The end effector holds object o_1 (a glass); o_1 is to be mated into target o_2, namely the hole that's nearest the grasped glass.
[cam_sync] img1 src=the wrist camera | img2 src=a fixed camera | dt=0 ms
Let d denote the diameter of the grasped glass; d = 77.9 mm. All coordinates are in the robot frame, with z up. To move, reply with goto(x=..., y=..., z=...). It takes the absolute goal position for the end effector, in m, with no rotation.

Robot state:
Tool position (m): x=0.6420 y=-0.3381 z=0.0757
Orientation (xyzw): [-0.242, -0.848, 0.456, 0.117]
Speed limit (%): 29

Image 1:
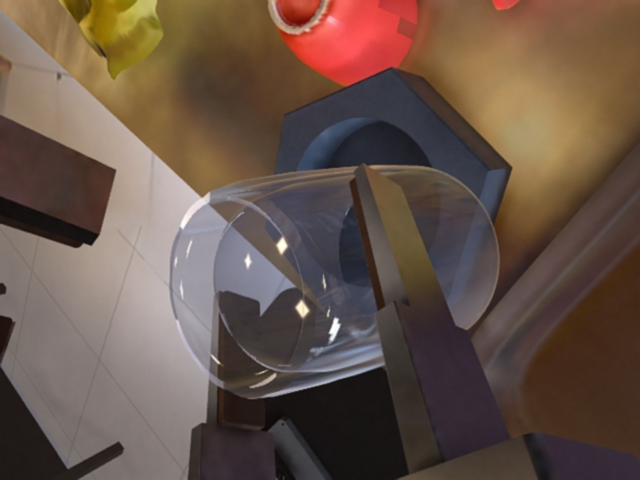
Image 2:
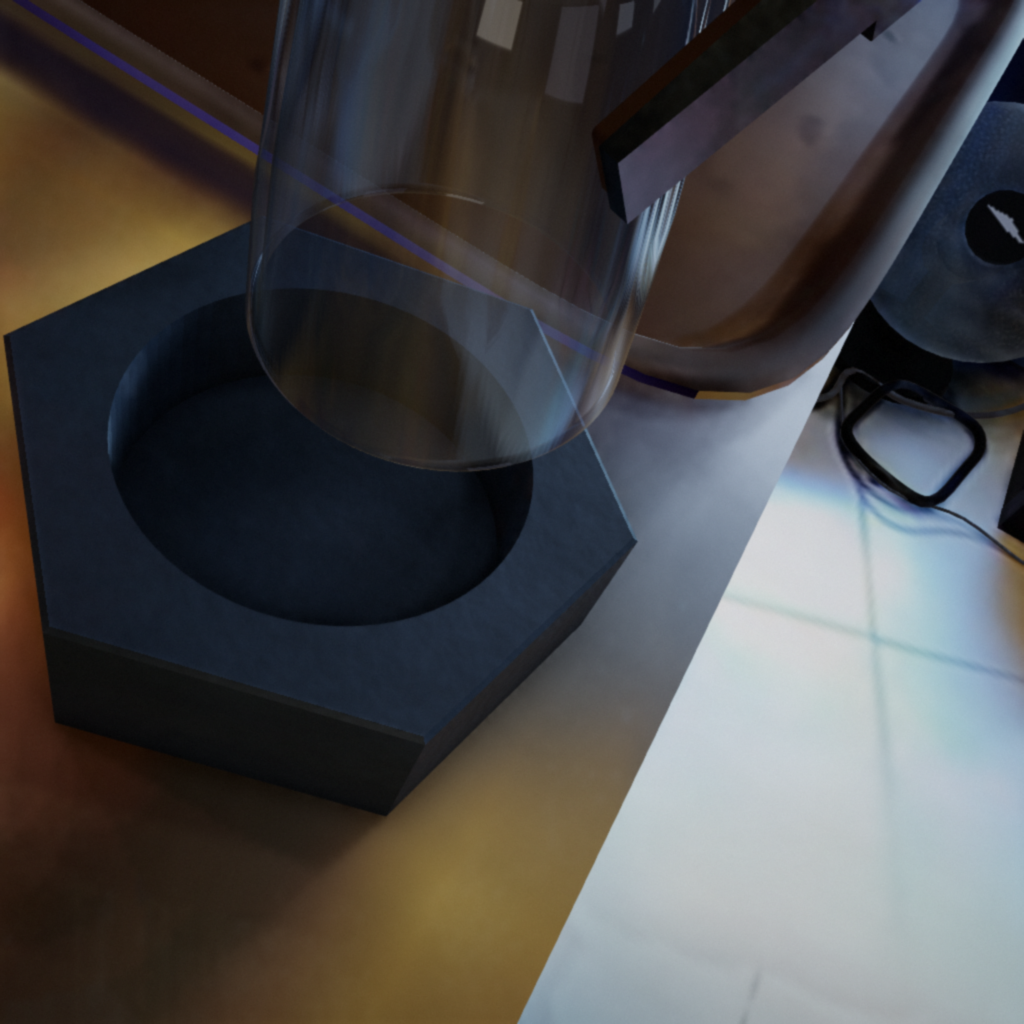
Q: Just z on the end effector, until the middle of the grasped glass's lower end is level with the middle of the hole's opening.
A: goto(x=0.6420, y=-0.3381, z=0.0690)
